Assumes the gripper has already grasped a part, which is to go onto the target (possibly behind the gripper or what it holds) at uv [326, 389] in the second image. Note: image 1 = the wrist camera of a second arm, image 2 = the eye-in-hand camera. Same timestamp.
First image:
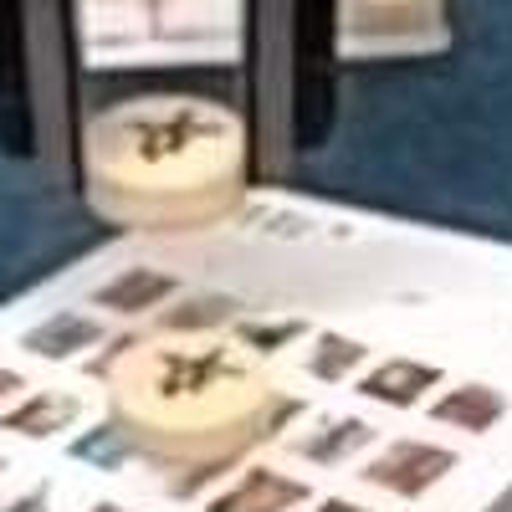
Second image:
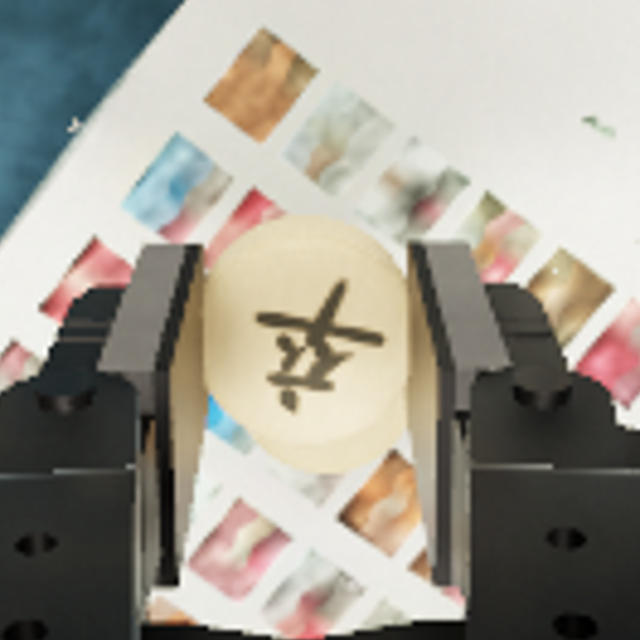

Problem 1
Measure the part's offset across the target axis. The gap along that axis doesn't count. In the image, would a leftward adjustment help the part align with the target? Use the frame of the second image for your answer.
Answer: No
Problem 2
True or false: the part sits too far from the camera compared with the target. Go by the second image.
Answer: False
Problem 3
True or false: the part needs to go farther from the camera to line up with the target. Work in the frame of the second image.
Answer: True
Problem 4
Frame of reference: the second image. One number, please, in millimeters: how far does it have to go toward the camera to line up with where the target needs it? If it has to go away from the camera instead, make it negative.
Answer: -16.8 mm
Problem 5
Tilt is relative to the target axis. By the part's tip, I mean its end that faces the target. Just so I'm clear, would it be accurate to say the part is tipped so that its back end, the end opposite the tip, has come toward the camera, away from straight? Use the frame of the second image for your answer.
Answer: No
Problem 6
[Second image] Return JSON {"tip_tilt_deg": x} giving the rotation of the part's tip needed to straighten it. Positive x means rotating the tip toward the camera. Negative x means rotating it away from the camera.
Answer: {"tip_tilt_deg": -5}
